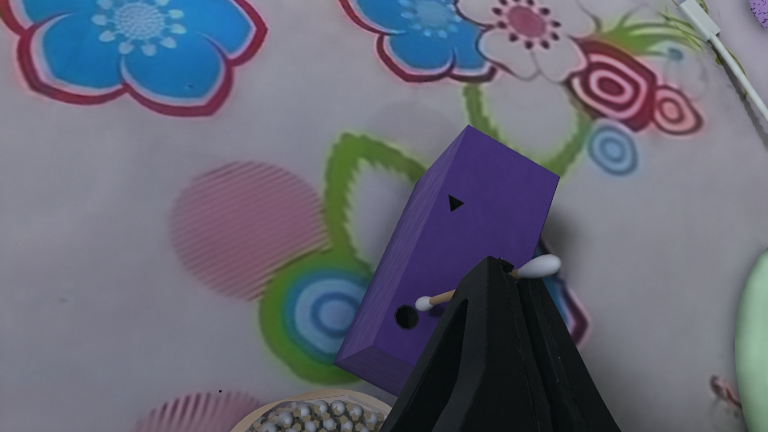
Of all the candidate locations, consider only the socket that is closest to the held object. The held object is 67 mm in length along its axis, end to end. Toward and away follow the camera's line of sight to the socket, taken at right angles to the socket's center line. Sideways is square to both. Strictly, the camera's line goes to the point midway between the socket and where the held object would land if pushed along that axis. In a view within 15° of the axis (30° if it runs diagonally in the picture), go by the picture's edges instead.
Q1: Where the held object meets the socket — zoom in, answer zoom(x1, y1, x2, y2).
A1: zoom(370, 260, 470, 360)
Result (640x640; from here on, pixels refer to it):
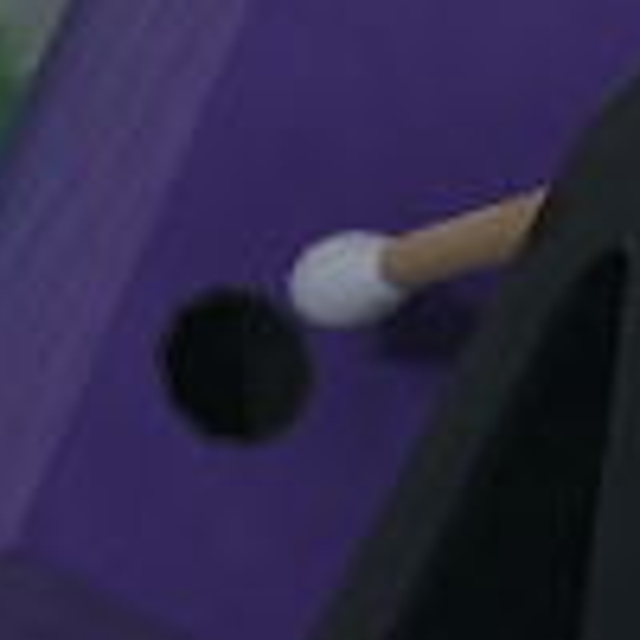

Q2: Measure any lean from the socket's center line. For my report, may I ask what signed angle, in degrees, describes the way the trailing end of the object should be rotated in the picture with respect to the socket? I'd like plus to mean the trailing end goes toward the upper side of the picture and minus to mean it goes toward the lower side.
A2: +5°

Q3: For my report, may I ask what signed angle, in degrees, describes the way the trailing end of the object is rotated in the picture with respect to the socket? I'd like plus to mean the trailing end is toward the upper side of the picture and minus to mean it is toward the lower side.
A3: -5°

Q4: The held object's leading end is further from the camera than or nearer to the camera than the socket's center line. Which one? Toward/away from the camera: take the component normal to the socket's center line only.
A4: further

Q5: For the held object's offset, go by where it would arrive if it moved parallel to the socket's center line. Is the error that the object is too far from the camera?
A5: Yes
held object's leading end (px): (315, 291)
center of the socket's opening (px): (235, 366)
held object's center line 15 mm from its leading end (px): (453, 249)
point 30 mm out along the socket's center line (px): (485, 231)
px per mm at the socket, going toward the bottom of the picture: 22.1

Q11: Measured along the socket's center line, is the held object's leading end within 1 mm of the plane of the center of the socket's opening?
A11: no
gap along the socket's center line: 7.5 mm
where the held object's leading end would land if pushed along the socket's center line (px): (259, 322)
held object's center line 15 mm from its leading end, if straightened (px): (441, 220)
